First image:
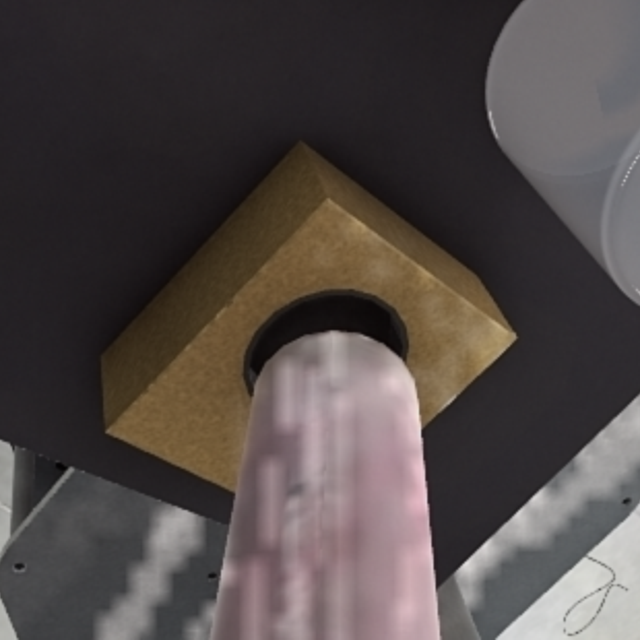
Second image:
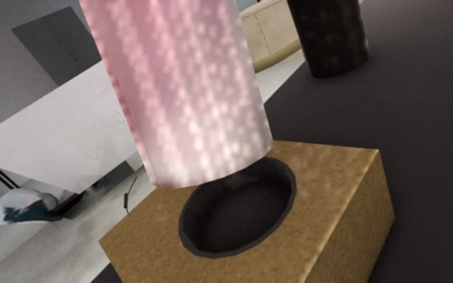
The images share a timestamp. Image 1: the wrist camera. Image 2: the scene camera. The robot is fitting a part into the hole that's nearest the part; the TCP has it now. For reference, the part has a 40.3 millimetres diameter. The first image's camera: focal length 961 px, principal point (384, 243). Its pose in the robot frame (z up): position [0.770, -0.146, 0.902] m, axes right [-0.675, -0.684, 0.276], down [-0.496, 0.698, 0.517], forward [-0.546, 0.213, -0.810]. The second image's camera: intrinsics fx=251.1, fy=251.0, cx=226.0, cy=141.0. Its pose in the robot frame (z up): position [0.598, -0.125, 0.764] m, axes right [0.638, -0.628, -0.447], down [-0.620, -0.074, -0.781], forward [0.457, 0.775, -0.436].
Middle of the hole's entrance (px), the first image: (327, 359)
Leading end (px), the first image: (335, 403)
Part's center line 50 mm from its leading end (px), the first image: (329, 541)
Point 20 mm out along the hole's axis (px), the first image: (346, 409)
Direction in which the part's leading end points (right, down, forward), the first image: [-0.02, -0.40, 0.92]
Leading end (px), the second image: (211, 157)
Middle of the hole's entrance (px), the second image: (233, 198)
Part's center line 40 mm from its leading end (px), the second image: (169, 30)
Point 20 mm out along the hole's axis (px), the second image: (206, 155)
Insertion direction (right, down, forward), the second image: [0.45, 0.78, 0.44]
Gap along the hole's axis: 17.4 mm
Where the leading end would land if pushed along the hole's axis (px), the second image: (234, 194)
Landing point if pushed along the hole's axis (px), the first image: (319, 359)

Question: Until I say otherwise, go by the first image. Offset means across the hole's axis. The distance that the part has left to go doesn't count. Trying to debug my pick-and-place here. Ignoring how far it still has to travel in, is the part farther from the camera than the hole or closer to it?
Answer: Closer

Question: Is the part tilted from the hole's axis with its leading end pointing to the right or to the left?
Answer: Right

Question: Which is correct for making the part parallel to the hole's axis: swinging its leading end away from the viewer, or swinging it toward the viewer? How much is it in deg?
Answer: Toward, 12°

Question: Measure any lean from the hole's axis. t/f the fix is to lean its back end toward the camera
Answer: false

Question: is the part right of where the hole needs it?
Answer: no

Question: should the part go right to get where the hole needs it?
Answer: yes
